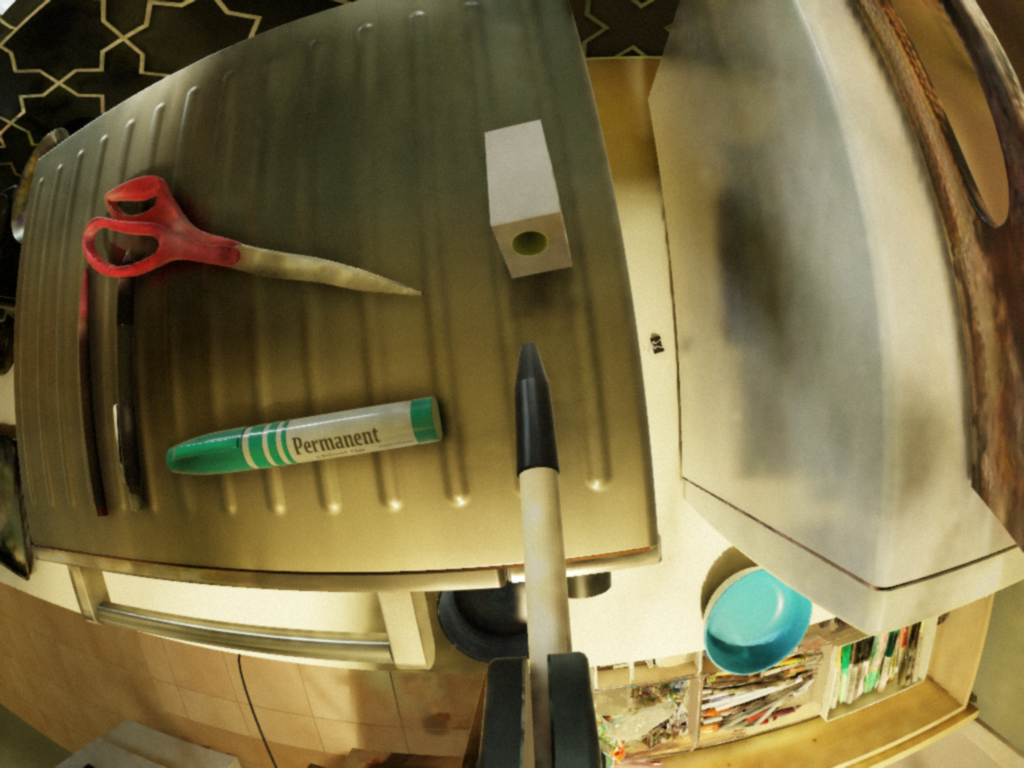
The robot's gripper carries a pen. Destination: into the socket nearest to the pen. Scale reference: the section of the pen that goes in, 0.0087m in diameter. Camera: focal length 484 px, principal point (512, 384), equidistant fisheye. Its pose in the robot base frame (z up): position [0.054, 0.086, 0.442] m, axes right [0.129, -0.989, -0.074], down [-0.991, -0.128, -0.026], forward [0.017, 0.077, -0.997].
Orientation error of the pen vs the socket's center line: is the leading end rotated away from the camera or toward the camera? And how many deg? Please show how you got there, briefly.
Leading end at (528, 346)
50 mm back along its center line: (543, 550)
If it were straight, that would be at (549, 555)
The difference has a component of 3.4 px toward the camera
At about 0.54 px/mm, that's 3.4 / 0.54 = 6.3 mm
Its rear end leans asin(6.3 / 50) = 7° that way, so its leading end points away from the camera
Answer: Away, 7°
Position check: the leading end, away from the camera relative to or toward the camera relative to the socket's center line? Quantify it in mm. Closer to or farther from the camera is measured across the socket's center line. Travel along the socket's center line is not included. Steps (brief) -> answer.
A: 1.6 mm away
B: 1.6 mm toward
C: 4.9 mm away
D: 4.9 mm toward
Leading end at (528, 346), socket at (529, 243)
Gap along the axis ≈ 29.4 mm
Pushed straight in, it lands at (518, 256)
Its miss has a component of 11.8 px away from the camera
Scale that way ≈ 2.42 px/mm
Offset = 11.8 / 2.42 = 4.9 mm
Answer: C
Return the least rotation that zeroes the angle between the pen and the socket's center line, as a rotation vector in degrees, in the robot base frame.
[2, -7, 1]
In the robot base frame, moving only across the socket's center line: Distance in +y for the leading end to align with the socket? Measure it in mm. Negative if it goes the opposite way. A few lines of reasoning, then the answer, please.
Move right ≈ 3.4 mm, along [0.24, -0.97, -0.01]
Move away from the camera ≈ -4.9 mm, along [-0.41, -0.09, -0.91]
y: 3.4 × -0.97 + -4.9 × -0.09 = -2.9 mm
Answer: -2.9
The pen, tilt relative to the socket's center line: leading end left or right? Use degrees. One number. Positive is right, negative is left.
1
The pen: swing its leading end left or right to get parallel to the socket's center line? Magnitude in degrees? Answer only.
Left, 1°
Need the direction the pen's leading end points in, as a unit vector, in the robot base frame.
[0.83, 0.19, -0.53]
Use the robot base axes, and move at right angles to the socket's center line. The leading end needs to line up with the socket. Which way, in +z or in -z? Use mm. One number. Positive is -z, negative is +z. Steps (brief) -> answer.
Move right ≈ 3.4 mm, along [0.24, -0.97, -0.01]
Move away from the camera ≈ -4.9 mm, along [-0.41, -0.09, -0.91]
z: 3.4 × -0.01 + -4.9 × -0.91 = 4.4 mm
Answer: -4.4
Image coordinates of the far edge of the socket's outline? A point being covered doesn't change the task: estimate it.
(530, 255)
